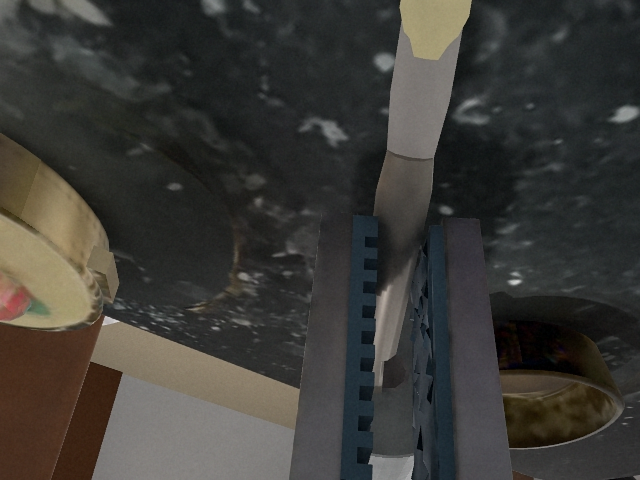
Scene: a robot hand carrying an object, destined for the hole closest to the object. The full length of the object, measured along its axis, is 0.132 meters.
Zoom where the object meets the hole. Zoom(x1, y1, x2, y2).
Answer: zoom(310, 310, 460, 460)
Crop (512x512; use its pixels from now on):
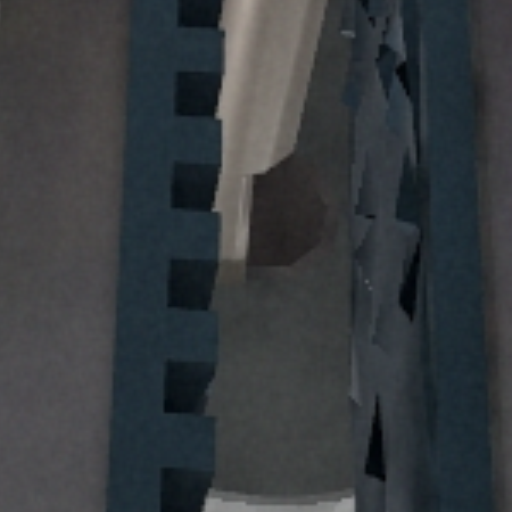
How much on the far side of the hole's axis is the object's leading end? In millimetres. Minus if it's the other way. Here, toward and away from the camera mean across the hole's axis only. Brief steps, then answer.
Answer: Leading end at (206, 273), hole at (259, 208)
Gap along the axis ≈ 3.5 mm
Pushed straight in, it lands at (202, 290)
Its miss has a component of 94.7 px nearer to the camera
Scale that way ≈ 12.2 px/mm
Offset = 94.7 / 12.2 = 7.8 mm
Answer: -7.8
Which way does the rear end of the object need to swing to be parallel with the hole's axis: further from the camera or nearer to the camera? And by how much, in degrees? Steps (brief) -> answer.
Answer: If it were straight, the object would be seen about 22° from end-on
It's seen about 26° from end-on
Its rear end leans 26 - 22 = 4° further from the camera, so its leading end points nearer to the camera
Answer: nearer, 4°
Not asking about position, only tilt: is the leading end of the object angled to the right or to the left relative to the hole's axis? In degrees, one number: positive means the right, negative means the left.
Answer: 2
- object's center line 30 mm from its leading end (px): (241, 64)
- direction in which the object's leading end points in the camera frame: [-0.01, 0.64, 0.76]
